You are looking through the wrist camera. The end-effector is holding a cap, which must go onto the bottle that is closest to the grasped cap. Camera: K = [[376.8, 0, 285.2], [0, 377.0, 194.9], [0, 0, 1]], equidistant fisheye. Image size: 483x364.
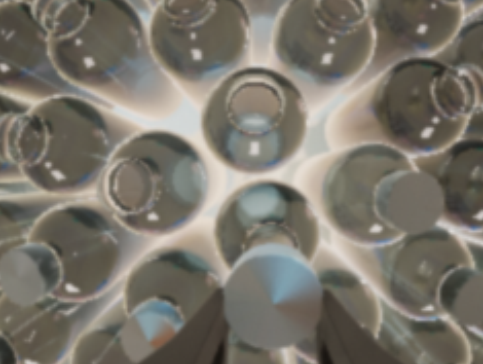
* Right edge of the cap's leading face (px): (317, 286)
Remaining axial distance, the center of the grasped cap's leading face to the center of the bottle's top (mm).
Unclear from nearly end-on: roughly 33 to 49 mm. A side view would settle it.
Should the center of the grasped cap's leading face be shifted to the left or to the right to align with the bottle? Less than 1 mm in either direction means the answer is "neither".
Right
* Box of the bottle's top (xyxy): [243, 227, 301, 282]
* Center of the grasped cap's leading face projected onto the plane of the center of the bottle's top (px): (267, 258)
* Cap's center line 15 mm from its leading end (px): (272, 302)
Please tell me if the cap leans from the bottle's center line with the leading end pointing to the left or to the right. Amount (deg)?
Right, 3.2 degrees
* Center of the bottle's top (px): (272, 255)
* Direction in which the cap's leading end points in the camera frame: [-0.03, -0.04, 1.00]
